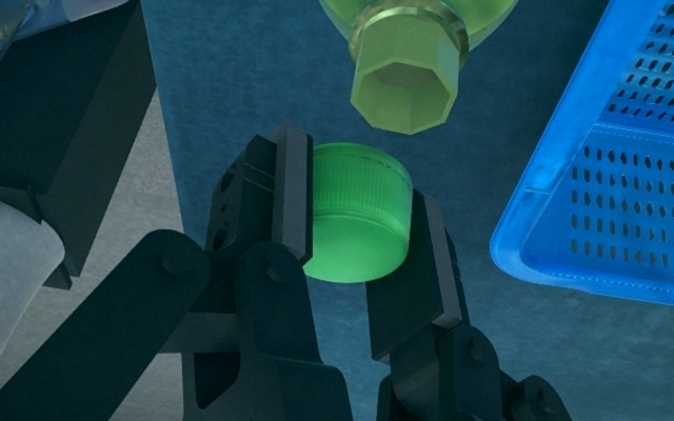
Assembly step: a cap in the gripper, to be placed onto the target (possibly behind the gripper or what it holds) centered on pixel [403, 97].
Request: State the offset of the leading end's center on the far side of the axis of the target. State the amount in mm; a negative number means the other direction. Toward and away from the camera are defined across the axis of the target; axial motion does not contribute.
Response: 12.1

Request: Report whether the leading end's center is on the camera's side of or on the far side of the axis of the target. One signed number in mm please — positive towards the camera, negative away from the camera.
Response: -12.1

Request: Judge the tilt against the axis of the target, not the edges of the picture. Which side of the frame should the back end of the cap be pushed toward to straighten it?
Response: Left

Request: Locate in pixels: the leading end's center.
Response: (346, 185)

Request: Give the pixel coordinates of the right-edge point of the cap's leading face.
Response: (411, 190)

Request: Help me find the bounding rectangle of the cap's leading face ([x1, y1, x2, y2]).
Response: [281, 141, 412, 223]

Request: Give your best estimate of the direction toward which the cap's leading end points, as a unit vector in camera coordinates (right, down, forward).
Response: [0.07, -0.81, 0.58]

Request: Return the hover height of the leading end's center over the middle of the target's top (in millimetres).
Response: 18.7 mm

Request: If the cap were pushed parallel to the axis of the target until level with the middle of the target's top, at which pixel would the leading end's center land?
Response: (355, 127)
